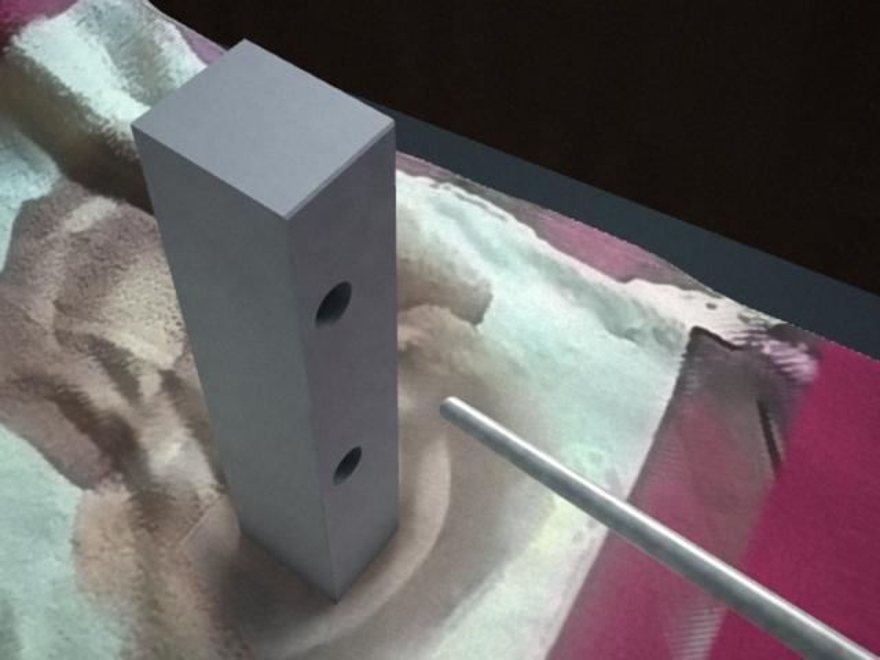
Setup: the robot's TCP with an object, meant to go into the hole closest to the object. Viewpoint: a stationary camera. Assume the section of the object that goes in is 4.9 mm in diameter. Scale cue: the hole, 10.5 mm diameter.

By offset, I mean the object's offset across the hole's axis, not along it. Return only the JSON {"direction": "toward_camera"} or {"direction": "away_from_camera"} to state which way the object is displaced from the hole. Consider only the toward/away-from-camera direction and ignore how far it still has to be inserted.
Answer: {"direction": "away_from_camera"}

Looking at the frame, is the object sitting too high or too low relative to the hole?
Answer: Too low

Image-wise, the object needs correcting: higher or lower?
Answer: Higher

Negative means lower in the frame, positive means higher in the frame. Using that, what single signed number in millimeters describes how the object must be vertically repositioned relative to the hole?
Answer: +4 mm

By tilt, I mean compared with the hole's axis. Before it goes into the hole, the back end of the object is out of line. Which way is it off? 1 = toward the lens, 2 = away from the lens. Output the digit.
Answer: 1

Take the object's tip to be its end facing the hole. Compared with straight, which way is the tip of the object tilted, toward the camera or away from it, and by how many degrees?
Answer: Away from the camera, 2°

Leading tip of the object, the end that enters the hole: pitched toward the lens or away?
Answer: Away
